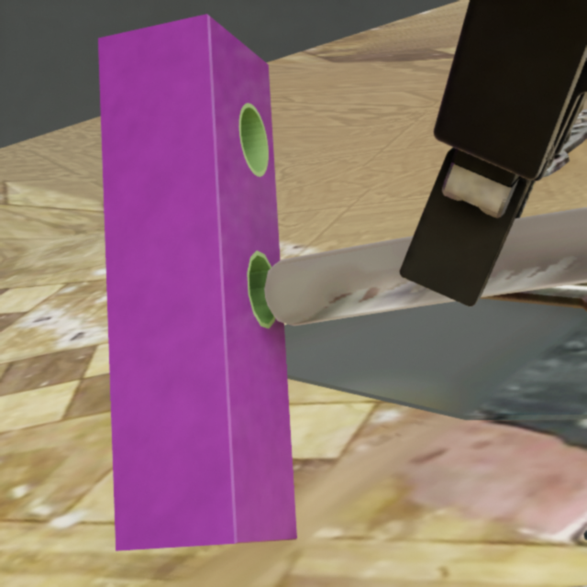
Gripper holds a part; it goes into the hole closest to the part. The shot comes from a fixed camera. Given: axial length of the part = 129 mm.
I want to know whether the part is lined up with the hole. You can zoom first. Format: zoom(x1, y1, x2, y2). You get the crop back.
zoom(220, 200, 430, 410)
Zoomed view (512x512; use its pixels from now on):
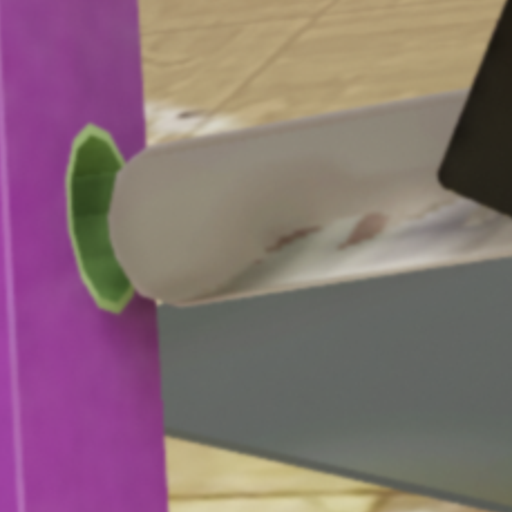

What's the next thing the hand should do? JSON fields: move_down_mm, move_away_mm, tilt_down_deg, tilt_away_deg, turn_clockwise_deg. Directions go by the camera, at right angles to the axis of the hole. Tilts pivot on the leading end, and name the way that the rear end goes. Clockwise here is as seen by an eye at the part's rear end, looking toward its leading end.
{"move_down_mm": -1.9, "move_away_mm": 3.2, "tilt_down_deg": 1, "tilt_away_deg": 4, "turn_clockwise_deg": 0}

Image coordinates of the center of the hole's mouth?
x=104, y=218

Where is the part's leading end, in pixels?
x=120, y=232

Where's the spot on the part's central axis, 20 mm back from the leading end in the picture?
x=271, y=209

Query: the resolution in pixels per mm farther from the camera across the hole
3.0

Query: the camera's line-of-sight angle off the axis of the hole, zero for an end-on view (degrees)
68

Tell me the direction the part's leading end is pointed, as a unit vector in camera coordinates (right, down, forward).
[-0.90, 0.14, 0.41]

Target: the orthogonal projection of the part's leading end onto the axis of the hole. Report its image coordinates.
x=128, y=215

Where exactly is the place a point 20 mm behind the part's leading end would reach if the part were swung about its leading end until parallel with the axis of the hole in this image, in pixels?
x=275, y=211

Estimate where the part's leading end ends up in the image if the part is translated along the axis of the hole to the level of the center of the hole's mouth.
x=96, y=235
